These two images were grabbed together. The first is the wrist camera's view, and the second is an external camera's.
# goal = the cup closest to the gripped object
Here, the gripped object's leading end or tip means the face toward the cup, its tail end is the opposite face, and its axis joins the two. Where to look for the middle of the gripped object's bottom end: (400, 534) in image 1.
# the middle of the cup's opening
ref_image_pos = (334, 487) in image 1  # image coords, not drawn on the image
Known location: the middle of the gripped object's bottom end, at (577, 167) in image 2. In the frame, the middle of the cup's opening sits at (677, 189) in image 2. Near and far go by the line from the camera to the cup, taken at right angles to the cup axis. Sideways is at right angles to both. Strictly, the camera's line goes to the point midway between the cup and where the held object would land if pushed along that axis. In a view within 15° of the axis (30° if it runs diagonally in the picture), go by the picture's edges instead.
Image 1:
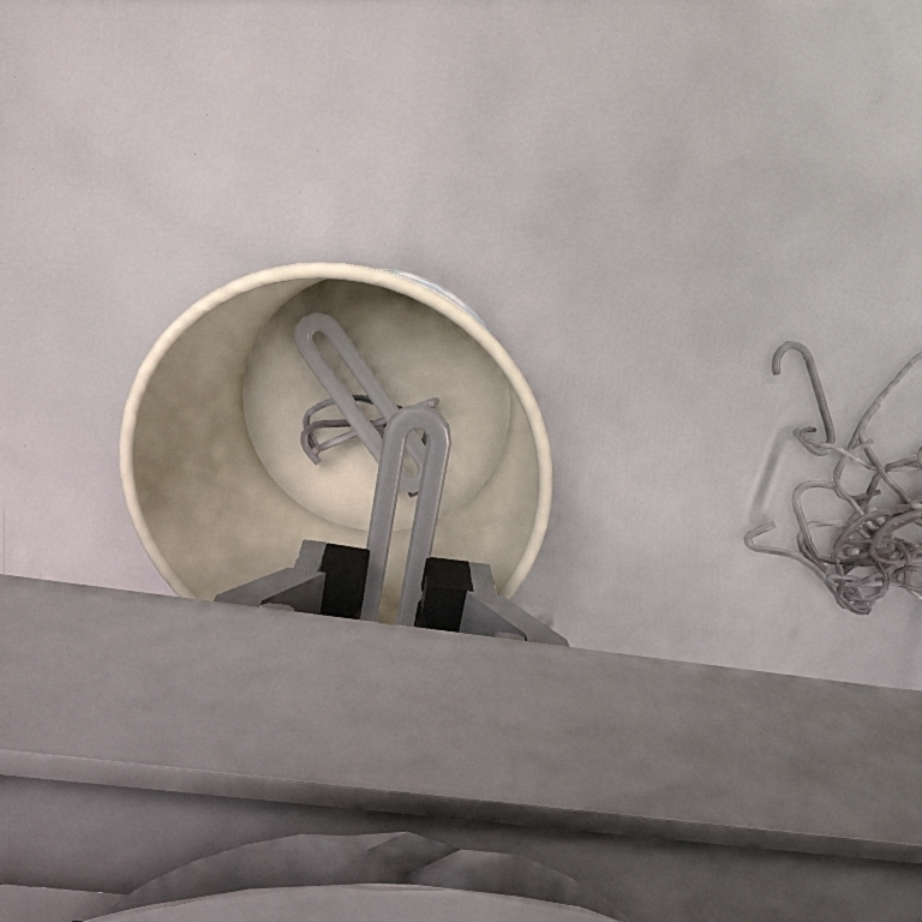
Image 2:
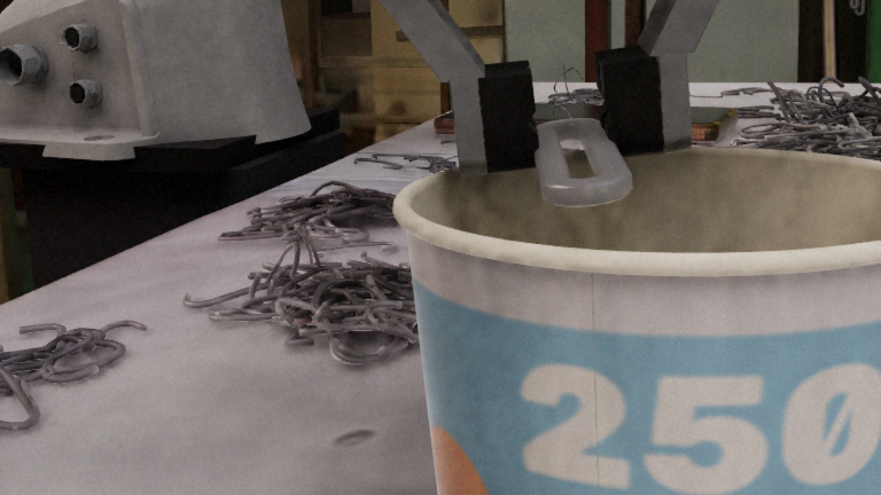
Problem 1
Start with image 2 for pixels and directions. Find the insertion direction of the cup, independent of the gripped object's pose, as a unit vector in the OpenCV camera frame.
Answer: [0.03, 0.97, 0.23]

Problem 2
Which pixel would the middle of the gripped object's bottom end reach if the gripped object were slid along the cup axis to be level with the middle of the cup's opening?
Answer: (577, 184)

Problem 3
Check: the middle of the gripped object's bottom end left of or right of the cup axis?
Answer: left

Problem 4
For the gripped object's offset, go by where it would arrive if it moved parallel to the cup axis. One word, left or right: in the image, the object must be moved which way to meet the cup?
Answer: right

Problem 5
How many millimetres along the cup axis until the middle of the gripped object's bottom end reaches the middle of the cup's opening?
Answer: 2.9 mm

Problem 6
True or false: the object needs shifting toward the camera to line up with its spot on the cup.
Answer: True

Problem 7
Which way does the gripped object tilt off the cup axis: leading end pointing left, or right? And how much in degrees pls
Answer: right, 5°

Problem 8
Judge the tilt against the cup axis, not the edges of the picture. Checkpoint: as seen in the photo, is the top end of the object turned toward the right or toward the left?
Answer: left

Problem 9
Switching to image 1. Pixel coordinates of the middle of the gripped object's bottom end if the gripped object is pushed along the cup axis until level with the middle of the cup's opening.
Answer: (402, 528)

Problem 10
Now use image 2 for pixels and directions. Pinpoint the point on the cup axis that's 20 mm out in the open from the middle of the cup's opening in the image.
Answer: (678, 70)

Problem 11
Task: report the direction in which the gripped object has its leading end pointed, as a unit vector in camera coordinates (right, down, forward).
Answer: [0.12, 0.96, 0.25]

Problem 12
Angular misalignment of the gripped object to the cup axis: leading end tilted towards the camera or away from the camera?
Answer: away

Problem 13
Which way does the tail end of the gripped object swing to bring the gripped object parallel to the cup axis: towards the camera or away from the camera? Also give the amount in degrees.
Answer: away, 2°

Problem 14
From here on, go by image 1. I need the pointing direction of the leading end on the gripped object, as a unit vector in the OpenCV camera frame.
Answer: [-0.06, -0.32, 0.95]

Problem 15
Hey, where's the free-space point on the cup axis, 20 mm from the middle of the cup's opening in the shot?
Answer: (313, 525)

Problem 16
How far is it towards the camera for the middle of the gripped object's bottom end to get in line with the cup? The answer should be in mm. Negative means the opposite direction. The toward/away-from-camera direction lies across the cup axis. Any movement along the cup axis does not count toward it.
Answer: 3.4

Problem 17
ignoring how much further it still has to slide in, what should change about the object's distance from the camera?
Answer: make it closer
